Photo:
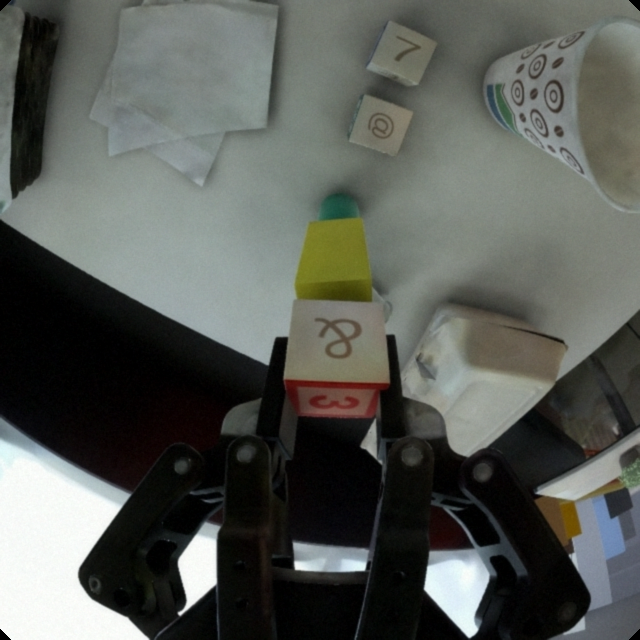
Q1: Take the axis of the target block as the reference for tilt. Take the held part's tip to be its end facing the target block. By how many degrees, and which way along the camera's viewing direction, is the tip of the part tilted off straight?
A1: 12° toward the camera
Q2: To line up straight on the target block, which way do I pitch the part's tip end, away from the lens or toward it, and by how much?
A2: Away from the lens, 12°
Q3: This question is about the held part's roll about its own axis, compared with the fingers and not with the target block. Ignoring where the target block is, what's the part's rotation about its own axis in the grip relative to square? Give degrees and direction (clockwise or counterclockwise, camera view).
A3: 7° clockwise
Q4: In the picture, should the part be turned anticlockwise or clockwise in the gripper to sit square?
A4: anticlockwise
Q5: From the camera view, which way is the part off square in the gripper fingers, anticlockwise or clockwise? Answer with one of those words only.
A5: clockwise
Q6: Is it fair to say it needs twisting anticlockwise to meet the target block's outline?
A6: Yes
